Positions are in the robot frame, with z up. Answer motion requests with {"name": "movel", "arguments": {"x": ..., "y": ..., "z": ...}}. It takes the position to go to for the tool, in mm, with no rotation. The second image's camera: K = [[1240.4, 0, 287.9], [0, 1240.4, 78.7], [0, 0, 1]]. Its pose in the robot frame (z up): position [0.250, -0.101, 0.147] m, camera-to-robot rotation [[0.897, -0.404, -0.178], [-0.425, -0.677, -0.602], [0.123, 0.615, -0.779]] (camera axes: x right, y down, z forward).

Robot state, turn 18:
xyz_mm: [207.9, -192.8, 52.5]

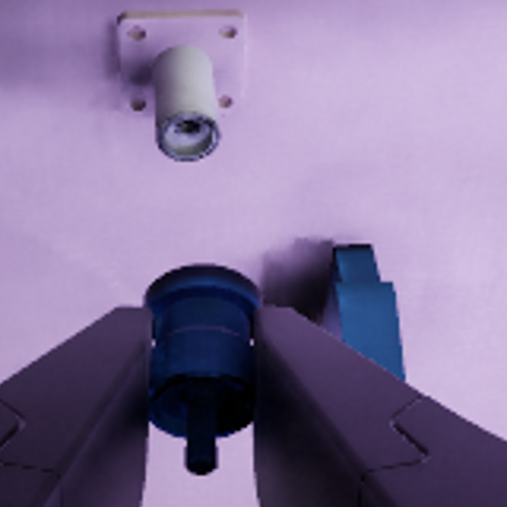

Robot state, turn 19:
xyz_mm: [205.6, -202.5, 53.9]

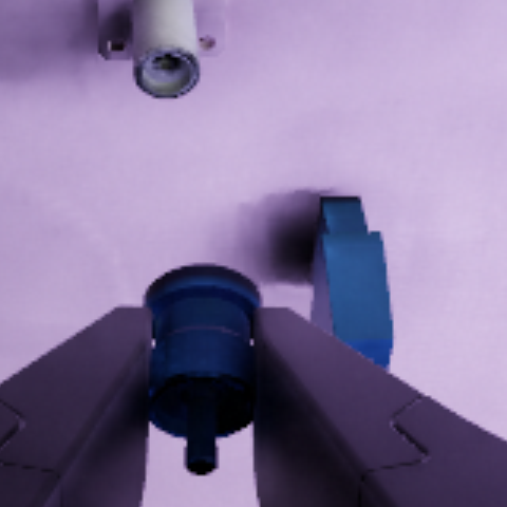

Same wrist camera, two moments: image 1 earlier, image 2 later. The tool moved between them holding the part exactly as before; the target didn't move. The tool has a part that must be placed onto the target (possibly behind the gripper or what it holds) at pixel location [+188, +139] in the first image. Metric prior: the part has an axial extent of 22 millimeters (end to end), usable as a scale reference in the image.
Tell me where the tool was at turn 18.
[207.9, -192.8, 52.5]
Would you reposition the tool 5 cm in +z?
{"name": "movel", "arguments": {"x": 205.6, "y": -202.5, "z": 103.9}}
